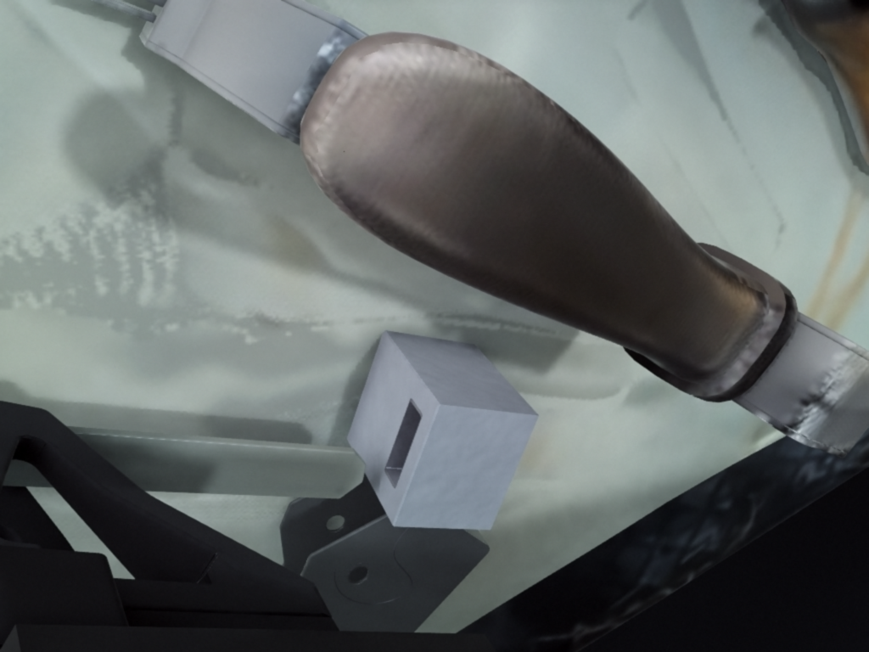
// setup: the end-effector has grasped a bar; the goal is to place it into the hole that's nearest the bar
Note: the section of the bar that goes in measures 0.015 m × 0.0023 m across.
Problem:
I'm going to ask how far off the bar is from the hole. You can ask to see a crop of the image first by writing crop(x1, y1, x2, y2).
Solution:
crop(170, 320, 500, 650)
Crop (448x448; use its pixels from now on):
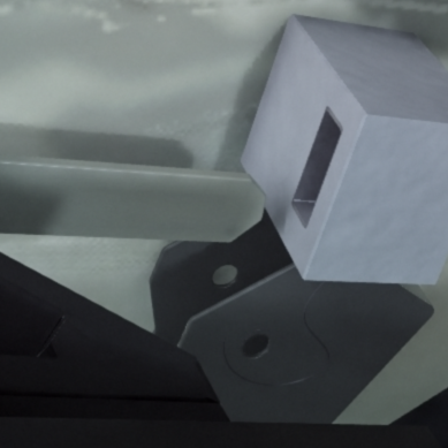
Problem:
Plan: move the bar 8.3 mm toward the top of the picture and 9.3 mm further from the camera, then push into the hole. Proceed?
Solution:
No. That move goes the wrong way. Swing the bar's tail end 2° further from the camera, pivoting on its leading end. Roll it 4° anticlockwise, as seen from its tail end. Shift the bar 8.3 mm toward the top of the picture and 9.3 mm nearer to the camera. Then guide it straight in.
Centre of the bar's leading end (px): [263, 208]
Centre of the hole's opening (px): [316, 167]
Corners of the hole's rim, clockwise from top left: [326, 109], [341, 131], [306, 225], [292, 201]
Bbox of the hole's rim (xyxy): [292, 109, 341, 225]
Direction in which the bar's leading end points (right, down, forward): [0.85, 0.14, 0.50]
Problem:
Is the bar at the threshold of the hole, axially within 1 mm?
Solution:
No
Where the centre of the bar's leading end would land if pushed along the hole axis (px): [290, 210]
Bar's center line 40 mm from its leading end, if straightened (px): [52, 194]
